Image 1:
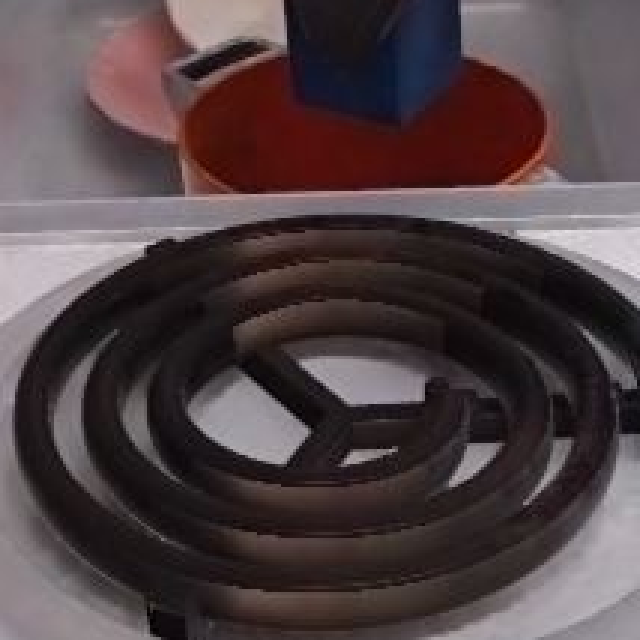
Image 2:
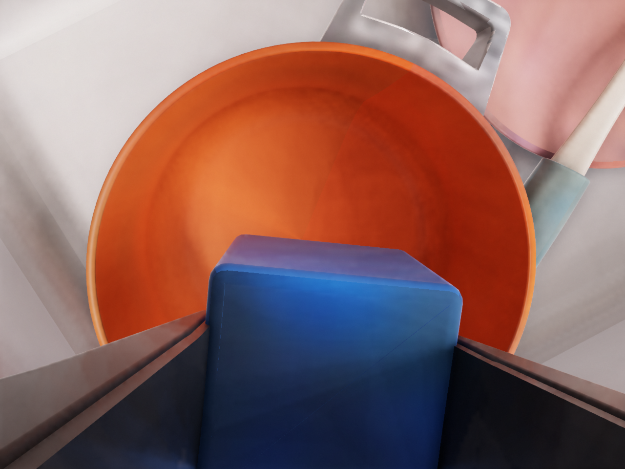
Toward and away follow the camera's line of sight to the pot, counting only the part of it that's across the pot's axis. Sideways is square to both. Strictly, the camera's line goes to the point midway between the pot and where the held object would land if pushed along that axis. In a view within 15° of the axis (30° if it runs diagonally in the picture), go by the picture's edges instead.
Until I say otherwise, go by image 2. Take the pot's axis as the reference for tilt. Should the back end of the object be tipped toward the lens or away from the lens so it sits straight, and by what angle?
Away from the lens, 3°
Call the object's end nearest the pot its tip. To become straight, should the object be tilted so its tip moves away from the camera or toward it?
It should be tilted so its tip moves toward the camera.
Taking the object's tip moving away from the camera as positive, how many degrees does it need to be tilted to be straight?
-3°
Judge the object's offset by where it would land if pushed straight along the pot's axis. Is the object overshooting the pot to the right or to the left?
left
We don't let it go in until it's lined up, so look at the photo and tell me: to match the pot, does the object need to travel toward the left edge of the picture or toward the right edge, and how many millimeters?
Toward the right edge, 4.7 mm
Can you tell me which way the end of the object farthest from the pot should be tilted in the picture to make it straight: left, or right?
Right
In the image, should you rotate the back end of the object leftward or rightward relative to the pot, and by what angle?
Rightward, 3°
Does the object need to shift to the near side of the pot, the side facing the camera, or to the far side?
near
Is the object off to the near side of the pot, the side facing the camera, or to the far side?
far
